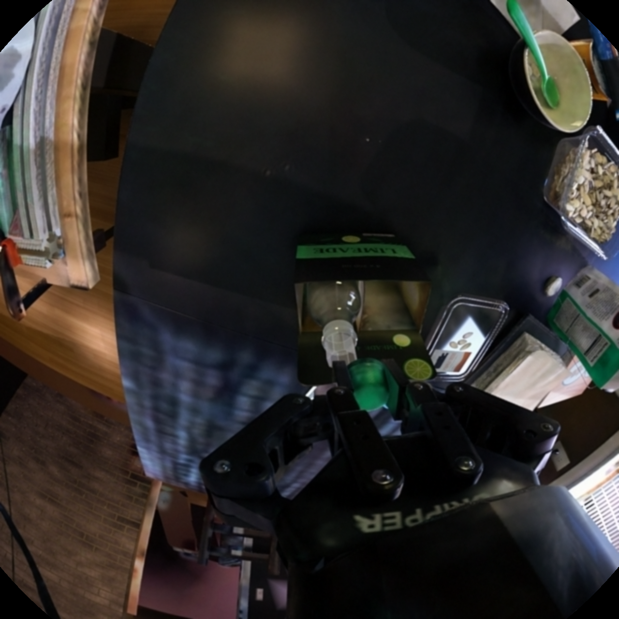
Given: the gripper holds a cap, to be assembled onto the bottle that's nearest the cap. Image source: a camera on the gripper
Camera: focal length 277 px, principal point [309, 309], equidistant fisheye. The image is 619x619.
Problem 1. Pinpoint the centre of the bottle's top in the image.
[342, 359]
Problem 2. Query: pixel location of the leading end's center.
[363, 372]
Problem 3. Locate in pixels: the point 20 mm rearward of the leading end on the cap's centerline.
[368, 398]
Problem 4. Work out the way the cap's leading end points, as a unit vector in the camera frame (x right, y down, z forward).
[0.00, -0.57, 0.82]
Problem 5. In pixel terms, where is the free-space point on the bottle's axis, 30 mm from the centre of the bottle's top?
[346, 395]
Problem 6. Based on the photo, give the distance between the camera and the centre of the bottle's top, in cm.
18.9 cm
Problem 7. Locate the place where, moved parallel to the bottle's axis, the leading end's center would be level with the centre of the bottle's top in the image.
[358, 349]
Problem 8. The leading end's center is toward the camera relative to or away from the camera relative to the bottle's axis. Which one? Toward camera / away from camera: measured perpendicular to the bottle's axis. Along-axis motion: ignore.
toward
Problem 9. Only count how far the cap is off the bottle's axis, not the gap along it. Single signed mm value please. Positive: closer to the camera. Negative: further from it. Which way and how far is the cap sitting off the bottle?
7.2
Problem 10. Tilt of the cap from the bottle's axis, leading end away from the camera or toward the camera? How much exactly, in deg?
away, 1°
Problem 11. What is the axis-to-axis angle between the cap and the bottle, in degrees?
1°
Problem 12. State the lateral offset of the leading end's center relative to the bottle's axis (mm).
14.1 mm
